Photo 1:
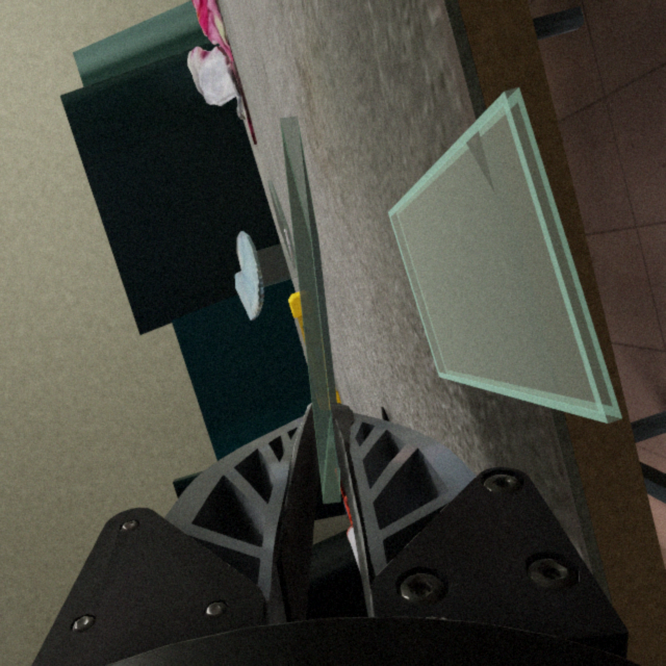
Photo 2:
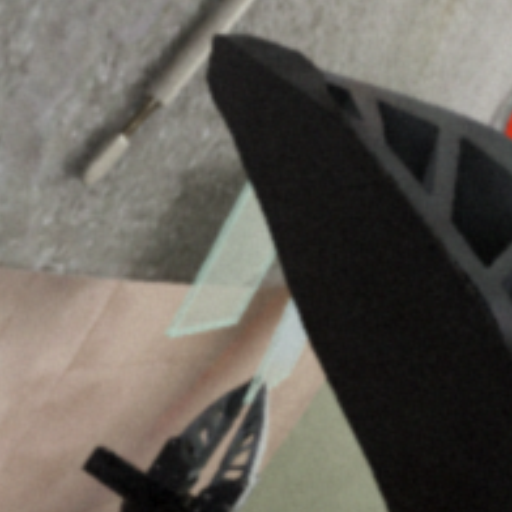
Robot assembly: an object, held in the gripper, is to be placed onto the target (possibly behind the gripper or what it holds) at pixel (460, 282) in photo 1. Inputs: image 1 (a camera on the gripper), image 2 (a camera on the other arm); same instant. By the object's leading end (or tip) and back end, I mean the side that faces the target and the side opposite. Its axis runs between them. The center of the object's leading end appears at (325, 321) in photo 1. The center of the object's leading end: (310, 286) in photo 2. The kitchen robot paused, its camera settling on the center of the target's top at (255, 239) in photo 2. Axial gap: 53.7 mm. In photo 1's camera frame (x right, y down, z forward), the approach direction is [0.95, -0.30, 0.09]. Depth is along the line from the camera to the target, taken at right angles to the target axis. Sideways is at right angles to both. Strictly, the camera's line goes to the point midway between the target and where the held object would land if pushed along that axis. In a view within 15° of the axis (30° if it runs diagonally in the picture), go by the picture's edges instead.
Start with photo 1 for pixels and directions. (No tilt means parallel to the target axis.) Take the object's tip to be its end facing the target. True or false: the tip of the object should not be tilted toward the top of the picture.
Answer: False
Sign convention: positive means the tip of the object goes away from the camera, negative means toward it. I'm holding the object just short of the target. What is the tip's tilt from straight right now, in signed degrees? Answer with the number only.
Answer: -5.8
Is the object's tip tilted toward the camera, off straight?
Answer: Yes.
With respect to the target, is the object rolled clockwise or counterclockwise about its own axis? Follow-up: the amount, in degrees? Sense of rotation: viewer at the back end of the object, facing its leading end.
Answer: counterclockwise, 1.9°
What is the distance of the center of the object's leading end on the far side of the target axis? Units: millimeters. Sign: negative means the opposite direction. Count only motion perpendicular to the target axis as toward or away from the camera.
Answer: -7
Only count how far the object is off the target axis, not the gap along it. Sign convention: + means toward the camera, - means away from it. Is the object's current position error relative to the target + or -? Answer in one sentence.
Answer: The error is +.
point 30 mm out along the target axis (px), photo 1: (385, 305)
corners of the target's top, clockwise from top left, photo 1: (507, 85), (607, 425), (438, 377), (387, 211)
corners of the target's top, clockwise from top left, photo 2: (275, 134), (332, 142), (235, 326), (168, 337)
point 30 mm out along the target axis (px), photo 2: (288, 260)
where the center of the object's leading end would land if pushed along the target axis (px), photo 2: (251, 247)
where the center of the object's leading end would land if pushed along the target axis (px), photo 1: (465, 278)
